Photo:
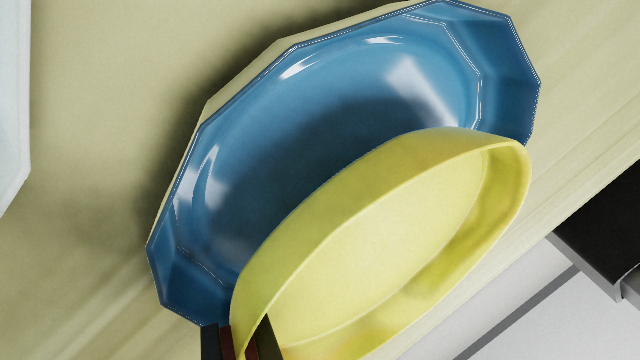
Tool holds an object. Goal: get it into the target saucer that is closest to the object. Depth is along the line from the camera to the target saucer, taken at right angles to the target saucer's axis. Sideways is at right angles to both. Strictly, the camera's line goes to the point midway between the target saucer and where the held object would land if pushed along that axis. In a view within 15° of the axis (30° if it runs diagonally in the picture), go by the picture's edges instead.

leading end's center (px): (368, 247)
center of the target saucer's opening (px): (370, 213)
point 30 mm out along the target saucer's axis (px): (425, 284)
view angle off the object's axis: 67°
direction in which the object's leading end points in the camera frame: [-0.52, -0.64, 0.57]
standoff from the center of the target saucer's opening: 6.8 mm
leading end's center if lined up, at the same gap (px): (381, 227)
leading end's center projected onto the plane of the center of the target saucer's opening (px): (357, 233)
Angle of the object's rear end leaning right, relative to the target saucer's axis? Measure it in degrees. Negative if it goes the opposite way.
4
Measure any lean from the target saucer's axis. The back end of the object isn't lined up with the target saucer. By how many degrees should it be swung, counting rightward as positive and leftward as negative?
-4°
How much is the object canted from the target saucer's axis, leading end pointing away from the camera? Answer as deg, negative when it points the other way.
-5
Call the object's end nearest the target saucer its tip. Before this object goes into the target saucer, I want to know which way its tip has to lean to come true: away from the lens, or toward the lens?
Away from the lens
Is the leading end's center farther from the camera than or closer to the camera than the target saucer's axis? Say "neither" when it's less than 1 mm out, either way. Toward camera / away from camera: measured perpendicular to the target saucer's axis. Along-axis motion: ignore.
farther
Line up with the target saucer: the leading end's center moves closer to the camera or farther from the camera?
closer
